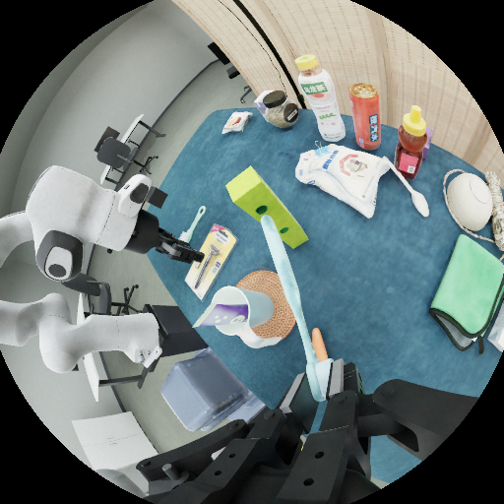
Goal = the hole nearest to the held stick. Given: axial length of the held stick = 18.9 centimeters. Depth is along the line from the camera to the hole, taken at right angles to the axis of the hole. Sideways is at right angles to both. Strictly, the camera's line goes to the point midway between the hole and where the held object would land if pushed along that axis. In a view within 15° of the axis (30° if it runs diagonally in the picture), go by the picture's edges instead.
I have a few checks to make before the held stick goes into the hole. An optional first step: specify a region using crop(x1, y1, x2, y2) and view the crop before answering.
crop(210, 190, 310, 290)
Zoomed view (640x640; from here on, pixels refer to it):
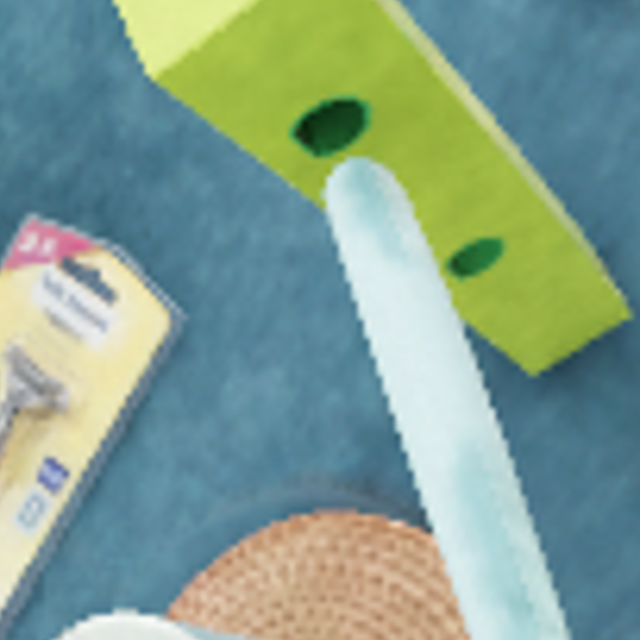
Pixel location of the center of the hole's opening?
(330, 128)
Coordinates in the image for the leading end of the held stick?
(353, 173)
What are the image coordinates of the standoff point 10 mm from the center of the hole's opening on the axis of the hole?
(351, 166)
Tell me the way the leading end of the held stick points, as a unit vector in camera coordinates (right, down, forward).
[-0.14, -0.68, 0.72]
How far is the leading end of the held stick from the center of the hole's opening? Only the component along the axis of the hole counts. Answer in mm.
11 mm
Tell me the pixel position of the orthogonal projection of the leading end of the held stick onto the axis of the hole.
(354, 171)
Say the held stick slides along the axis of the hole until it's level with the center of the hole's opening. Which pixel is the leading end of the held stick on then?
(329, 129)
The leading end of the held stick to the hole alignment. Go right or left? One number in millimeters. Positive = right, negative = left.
0
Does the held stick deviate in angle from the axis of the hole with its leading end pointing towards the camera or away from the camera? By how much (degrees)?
Away, 22°
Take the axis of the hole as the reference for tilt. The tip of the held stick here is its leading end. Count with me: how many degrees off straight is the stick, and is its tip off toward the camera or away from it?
22 degrees, away from the camera.
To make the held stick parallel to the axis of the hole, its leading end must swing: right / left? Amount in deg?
Left, 4°
